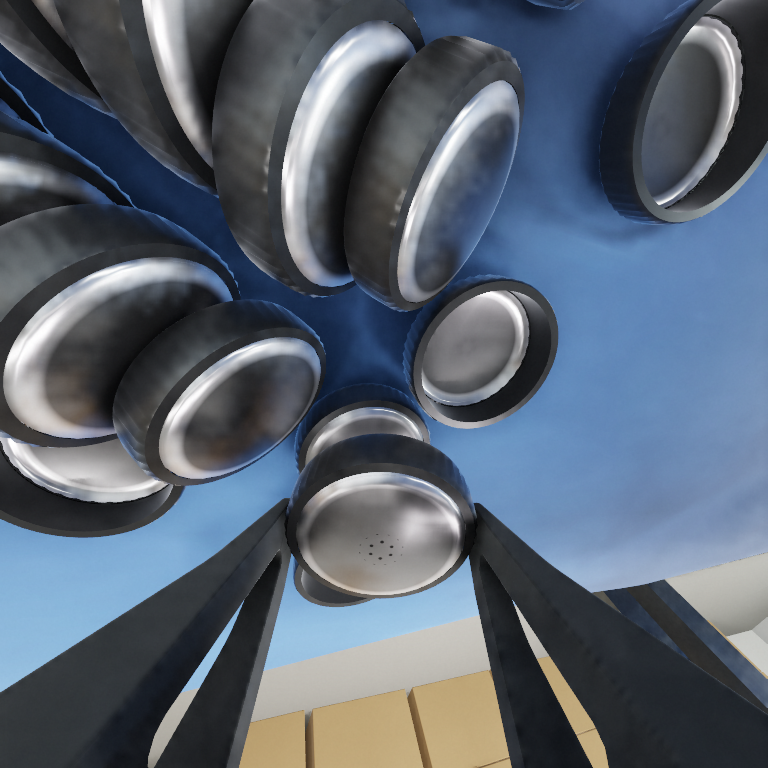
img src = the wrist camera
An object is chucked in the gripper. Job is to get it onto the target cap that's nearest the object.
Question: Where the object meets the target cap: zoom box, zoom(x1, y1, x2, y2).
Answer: zoom(210, 320, 500, 610)
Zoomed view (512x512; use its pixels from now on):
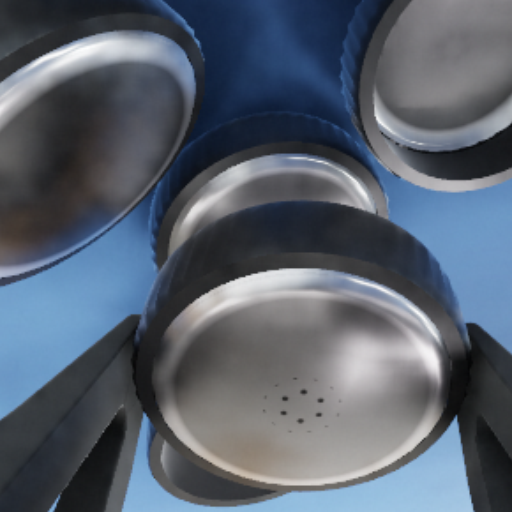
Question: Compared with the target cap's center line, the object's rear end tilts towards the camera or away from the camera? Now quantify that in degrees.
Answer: towards, 6°
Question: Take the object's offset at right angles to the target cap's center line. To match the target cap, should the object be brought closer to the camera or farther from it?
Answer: Farther
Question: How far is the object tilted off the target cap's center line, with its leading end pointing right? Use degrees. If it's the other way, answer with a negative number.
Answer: 13
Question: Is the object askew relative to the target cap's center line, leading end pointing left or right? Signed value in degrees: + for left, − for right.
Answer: -13
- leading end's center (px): (302, 328)
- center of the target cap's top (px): (280, 254)
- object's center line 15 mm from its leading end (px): (302, 399)
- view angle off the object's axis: 45°
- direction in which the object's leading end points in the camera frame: [-0.01, -0.40, 0.92]
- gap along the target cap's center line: 24.1 mm
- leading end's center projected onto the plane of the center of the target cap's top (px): (276, 244)
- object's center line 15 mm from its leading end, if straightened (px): (323, 400)
